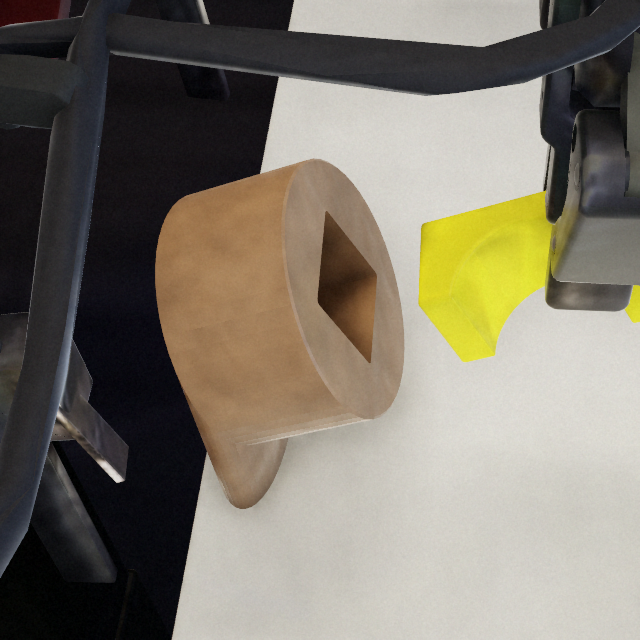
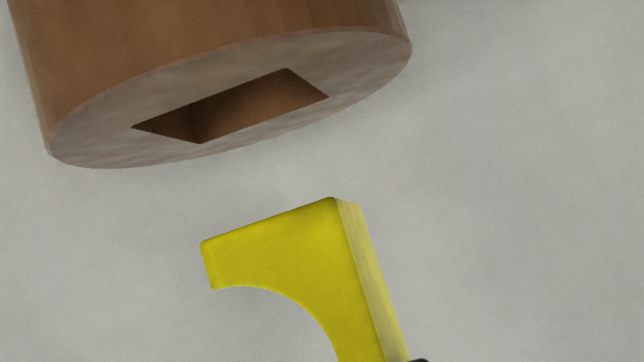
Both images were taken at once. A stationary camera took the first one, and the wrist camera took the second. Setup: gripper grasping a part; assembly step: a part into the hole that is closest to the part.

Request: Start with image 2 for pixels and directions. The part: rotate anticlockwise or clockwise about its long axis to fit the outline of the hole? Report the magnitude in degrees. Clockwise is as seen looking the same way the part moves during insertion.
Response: Anticlockwise, 1°
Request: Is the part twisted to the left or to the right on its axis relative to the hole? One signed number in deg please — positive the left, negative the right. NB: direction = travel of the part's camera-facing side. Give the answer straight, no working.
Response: -1
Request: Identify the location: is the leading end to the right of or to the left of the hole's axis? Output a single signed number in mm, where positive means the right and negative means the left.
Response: 2.8
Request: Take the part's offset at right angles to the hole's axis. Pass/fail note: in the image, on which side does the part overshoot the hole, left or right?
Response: Right
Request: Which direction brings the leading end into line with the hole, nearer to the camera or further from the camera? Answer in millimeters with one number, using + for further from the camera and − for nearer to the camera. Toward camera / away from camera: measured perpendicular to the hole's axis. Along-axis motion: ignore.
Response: -11.3
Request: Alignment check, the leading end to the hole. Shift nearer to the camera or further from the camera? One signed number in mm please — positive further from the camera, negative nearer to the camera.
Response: -11.3
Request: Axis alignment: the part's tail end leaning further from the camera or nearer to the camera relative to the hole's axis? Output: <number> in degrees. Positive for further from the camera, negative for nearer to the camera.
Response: -1
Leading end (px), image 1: (440, 293)
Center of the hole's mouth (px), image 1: (348, 287)
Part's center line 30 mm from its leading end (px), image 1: (540, 267)
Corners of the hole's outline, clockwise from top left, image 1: (325, 208), (377, 274), (371, 366), (317, 302)
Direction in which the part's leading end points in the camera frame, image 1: [-0.88, 0.23, 0.42]
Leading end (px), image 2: (283, 219)
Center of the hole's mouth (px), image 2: (237, 111)
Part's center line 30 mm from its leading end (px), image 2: (324, 353)
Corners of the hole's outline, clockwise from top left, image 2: (127, 127), (287, 66), (329, 97), (200, 144)
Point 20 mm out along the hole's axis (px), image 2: (265, 203)
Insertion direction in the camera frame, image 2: [-0.29, -0.95, 0.12]
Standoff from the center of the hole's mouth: 23.3 mm
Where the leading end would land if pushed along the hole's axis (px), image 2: (254, 119)
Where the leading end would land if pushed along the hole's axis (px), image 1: (366, 312)
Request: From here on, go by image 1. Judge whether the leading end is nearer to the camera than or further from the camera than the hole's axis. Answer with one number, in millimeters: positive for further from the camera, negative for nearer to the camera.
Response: 8.5
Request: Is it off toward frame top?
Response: No
